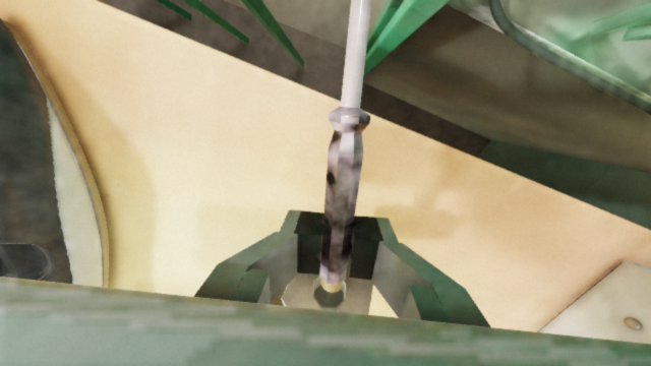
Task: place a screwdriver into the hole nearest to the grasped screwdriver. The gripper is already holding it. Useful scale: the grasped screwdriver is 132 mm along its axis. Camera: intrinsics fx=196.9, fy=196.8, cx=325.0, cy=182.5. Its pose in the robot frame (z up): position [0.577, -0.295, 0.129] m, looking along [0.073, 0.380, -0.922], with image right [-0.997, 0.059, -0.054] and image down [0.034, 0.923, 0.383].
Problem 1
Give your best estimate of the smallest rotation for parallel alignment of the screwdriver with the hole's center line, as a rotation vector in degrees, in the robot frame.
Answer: [-19, 2, 2]
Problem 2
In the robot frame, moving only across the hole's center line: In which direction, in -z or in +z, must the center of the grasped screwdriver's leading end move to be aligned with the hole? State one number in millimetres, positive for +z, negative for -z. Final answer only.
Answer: 1.7
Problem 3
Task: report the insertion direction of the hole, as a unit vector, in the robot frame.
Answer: [0.09, 0.93, -0.36]
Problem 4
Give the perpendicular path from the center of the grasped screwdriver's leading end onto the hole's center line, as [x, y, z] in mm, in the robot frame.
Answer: [1.0, 0.6, 1.7]
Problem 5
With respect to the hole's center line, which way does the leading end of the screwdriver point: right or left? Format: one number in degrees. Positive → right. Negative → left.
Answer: -1
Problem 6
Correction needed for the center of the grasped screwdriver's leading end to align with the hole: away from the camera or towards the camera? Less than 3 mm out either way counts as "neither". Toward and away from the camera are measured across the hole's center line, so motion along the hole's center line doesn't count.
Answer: neither
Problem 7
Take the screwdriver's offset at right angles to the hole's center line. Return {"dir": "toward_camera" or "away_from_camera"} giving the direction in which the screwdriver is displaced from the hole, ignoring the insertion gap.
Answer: {"dir": "away_from_camera"}
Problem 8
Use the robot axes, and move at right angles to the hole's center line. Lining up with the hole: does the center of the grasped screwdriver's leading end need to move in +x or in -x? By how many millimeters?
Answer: 1.0 mm +x
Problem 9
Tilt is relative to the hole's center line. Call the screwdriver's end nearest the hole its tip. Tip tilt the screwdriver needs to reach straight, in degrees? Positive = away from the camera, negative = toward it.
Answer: +20°
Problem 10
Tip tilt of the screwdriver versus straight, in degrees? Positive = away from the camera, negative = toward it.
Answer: -20°
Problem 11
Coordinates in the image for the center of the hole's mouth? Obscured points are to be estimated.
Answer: [329, 289]
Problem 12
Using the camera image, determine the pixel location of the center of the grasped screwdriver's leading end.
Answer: [331, 283]
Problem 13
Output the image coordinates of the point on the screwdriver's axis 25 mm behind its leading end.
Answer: [336, 239]
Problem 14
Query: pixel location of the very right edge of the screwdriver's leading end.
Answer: [342, 284]
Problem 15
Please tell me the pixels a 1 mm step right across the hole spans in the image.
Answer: 2.2
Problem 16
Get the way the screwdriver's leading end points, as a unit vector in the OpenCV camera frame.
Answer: [-0.06, 0.91, 0.41]
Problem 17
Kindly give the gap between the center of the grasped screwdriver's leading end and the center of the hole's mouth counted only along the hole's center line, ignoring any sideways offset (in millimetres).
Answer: 1.8
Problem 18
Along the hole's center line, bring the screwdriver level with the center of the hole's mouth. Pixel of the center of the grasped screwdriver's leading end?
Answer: [331, 284]
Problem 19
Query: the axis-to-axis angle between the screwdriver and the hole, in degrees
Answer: 20
